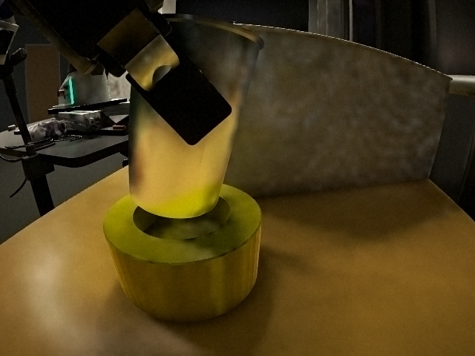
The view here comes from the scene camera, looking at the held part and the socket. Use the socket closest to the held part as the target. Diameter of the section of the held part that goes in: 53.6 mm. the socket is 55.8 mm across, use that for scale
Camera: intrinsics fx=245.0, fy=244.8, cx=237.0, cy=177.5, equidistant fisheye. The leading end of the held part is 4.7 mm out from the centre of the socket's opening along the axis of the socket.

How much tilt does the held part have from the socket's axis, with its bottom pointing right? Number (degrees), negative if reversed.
-10
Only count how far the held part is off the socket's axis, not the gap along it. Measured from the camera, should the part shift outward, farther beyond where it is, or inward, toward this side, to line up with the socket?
Inward
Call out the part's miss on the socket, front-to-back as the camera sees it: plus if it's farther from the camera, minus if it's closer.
+6.8 mm
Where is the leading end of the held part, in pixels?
(173, 198)
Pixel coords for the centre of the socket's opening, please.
(181, 210)
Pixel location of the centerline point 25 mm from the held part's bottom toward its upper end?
(178, 157)
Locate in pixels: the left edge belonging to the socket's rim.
(133, 214)
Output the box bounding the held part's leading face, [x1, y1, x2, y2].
[132, 181, 214, 220]
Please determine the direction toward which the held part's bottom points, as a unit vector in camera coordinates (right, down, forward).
[-0.19, 0.92, 0.33]
